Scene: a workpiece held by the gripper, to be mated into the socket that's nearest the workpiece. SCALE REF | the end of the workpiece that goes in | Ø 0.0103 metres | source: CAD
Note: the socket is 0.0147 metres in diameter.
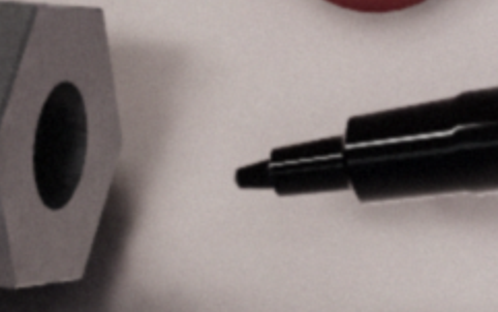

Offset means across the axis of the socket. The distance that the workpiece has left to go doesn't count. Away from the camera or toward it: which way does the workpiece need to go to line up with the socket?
toward

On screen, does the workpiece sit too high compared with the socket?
No

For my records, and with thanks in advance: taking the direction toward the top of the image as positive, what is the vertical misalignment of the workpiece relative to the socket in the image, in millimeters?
-2 mm

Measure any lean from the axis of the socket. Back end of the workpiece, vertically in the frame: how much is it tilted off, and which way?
14°, up

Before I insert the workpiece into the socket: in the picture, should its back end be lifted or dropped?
Dropped

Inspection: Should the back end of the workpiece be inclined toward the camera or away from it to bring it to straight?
The back end should be inclined 4° toward the camera.

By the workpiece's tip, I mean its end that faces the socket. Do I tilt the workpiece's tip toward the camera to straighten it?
No.

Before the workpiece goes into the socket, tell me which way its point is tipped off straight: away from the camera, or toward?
Toward
